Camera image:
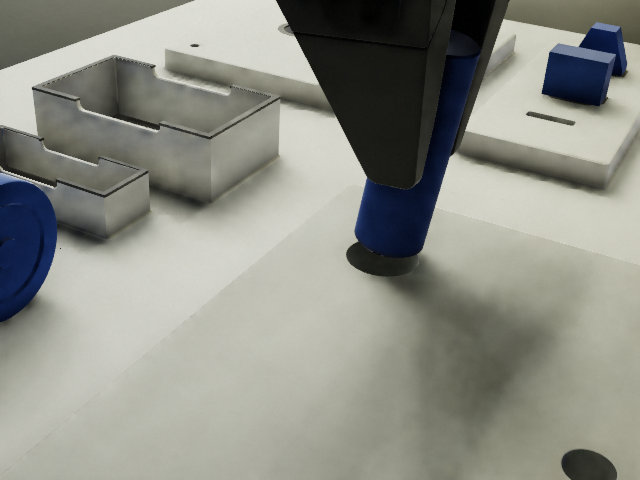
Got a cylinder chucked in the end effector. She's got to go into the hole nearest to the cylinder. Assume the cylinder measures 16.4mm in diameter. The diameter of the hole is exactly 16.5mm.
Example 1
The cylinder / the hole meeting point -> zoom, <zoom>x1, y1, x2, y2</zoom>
<zoom>290, 140, 440, 290</zoom>
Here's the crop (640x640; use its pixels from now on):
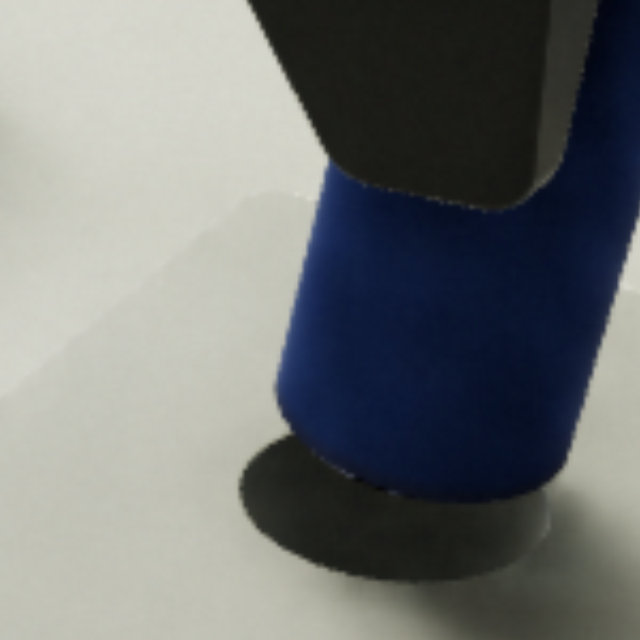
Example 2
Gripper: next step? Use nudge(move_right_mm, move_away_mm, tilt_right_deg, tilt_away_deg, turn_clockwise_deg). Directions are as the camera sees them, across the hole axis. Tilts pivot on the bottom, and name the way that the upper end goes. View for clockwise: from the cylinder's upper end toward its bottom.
nudge(-1.0, -1.4, -7, 3, 0)
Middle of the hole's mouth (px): [394, 497]
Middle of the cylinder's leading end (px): [420, 420]
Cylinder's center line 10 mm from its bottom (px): [461, 266]
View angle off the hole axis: 59°
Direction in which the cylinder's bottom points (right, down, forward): [-0.17, 0.81, 0.55]
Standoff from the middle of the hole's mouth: 4 mm
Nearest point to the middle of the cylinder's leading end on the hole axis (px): [401, 431]
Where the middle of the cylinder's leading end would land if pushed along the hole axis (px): [413, 486]
